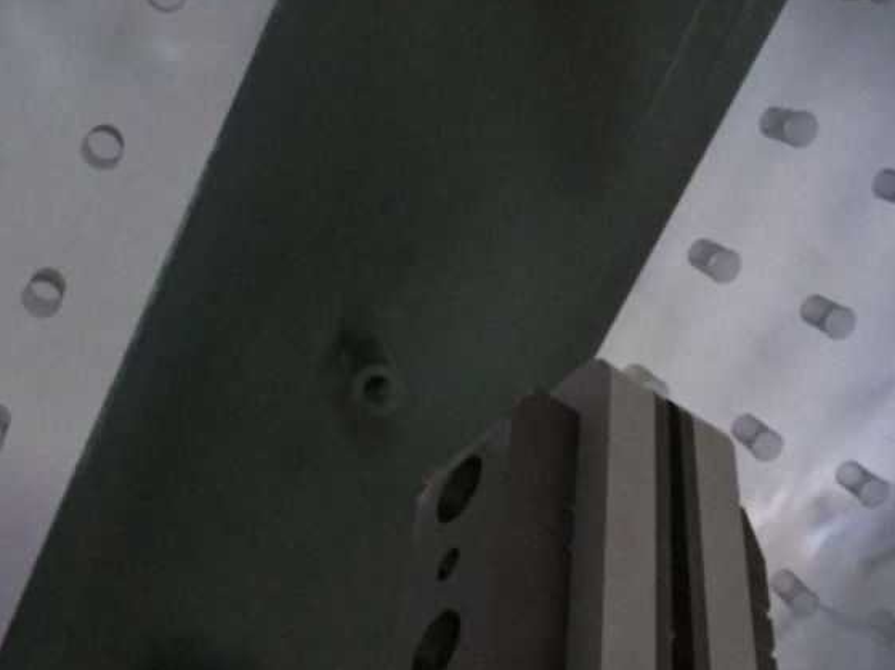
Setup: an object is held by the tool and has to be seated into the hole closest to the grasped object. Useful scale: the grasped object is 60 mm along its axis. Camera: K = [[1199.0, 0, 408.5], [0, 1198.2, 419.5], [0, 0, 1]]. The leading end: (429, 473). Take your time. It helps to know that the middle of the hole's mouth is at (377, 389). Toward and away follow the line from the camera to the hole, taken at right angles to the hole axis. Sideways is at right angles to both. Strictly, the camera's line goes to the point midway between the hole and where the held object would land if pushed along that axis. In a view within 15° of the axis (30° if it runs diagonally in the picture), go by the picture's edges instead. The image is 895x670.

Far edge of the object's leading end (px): (433, 482)
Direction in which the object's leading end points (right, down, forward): [-0.29, -0.16, 0.94]
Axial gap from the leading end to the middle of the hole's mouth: 34.4 mm
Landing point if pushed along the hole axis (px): (387, 385)
